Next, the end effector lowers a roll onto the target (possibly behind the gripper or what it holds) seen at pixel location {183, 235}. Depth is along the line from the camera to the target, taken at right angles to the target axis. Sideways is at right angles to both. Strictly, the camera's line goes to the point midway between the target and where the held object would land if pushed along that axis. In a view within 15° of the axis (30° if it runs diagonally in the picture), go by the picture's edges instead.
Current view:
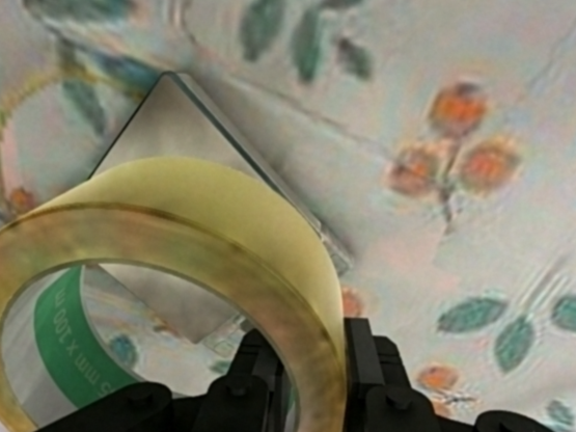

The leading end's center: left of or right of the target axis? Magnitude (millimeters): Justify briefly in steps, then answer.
Leading end at (191, 314), target at (183, 235)
Gap along the axis ≈ 72.9 mm
Pushed straight on, it lands at (231, 234)
Its miss has a component of 40.4 px right
Scale that way ≈ 2.11 px/mm
Offset = 40.4 / 2.11 = 19.1 mm
Final answer: Right, 19.1 mm
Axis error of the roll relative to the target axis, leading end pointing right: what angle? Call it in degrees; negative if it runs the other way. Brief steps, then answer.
Leading end at (191, 314)
30 mm back along its center line: (162, 370)
If it were straight, that would be at (164, 371)
The difference has a component of 1.6 px left
At about 3.59 px/mm, that's 1.6 / 3.59 = 0.4 mm
Its rear end leans asin(0.4 / 30) = 1° that way, so its leading end points right
Final answer: 1
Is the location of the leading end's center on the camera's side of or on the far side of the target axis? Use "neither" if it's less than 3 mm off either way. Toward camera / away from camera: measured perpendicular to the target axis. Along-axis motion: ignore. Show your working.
Leading end at (191, 314), target at (183, 235)
Gap along the axis ≈ 72.9 mm
Pushed straight on, it lands at (231, 234)
Its miss has a component of 28.0 px towards the camera
Scale that way ≈ 1.87 px/mm
Offset = 28.0 / 1.87 = 15.0 mm
Final answer: Camera's side
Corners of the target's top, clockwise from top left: (164, 65), (325, 243), (195, 348), (51, 228)
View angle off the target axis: 28°
